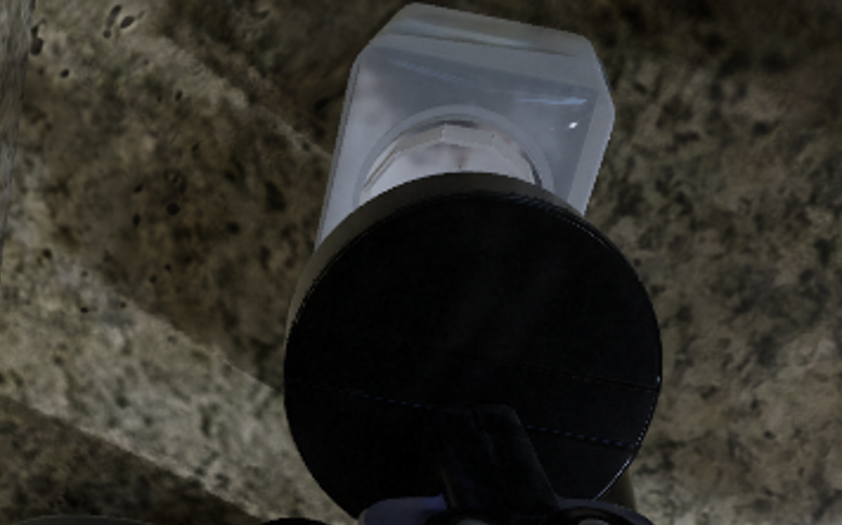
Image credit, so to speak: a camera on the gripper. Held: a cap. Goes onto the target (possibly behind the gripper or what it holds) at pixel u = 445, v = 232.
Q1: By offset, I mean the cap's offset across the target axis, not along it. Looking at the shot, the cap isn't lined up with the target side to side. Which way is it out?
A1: Right
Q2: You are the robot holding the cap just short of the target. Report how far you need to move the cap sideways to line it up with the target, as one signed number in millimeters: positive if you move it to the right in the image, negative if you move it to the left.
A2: -8 mm
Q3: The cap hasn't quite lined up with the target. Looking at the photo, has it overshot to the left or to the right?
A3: It has overshot to the right.
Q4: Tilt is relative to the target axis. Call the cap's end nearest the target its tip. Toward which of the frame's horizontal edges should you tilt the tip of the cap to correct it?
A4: Toward the top edge
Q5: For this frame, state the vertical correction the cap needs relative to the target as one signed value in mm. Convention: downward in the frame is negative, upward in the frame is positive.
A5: -16 mm
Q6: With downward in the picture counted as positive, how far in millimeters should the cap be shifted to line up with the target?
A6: +16 mm
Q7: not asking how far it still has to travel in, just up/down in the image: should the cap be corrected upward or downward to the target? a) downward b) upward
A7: a
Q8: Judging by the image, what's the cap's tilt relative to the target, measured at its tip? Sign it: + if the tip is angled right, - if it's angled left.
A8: -9°
